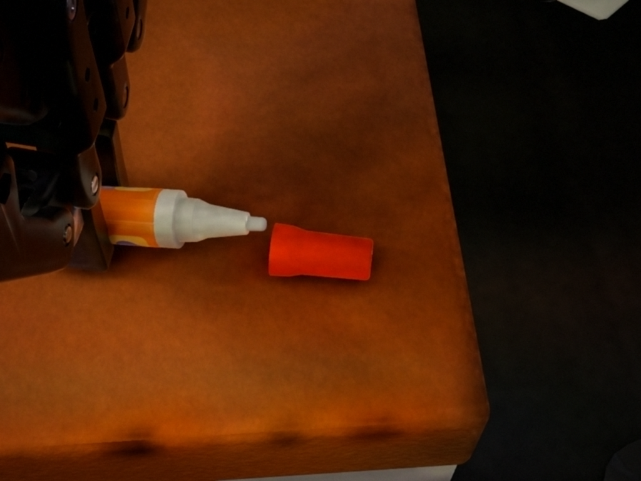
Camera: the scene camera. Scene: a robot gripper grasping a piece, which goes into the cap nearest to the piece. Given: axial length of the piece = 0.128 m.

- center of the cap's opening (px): (272,249)
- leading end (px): (266,224)
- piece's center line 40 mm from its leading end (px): (125,215)
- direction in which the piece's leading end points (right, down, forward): [0.99, 0.06, -0.13]
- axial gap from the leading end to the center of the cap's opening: 1.7 mm
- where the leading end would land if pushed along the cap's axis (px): (272,225)
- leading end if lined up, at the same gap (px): (266,248)
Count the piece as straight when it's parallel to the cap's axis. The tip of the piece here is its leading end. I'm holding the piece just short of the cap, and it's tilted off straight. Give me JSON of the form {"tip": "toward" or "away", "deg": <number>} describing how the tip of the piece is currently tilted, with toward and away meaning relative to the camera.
{"tip": "toward", "deg": 5}
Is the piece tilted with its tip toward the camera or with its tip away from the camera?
It's tilted 5° with its tip toward the camera.
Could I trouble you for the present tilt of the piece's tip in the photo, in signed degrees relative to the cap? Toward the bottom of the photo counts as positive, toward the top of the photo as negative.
-2°
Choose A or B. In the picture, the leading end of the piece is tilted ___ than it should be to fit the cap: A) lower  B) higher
B
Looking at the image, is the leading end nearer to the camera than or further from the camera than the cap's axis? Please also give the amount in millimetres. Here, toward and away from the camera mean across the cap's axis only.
Hard to tell from this view: somewhere between 10.0 mm nearer and 2.0 mm further. A closer look or another angle would help.
